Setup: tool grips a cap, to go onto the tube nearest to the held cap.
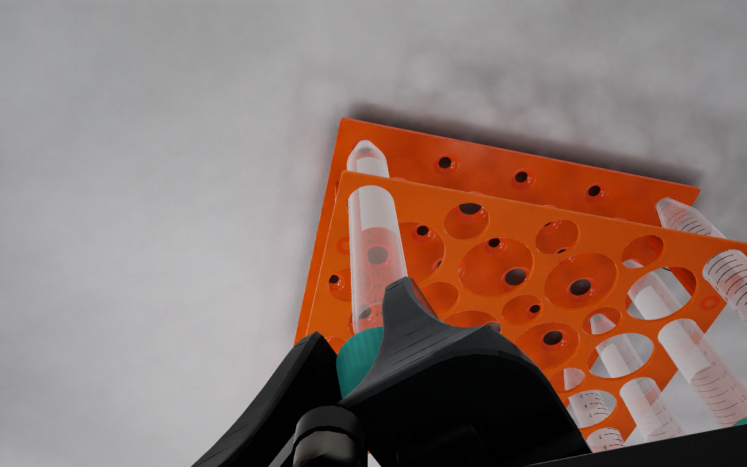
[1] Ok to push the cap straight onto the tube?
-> No. Tilt the cap's back end 5° to the left, pivoting on its leading end. Move the cap 2.1 mm to the right and 1.7 mm further from the camera. Then slide it straight on.
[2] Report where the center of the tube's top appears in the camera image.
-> x=384, y=325
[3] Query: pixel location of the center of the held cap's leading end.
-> x=379, y=359
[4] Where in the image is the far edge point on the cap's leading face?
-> x=382, y=389
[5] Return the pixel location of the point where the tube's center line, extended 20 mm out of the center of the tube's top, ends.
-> x=390, y=383
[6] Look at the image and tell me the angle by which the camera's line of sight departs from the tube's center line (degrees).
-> 43°
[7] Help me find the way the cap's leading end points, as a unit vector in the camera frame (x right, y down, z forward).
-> [-0.13, -0.52, 0.85]
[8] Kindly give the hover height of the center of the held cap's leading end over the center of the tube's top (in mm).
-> 13.5 mm
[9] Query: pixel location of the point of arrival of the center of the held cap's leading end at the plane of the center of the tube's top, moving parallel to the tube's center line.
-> x=376, y=321
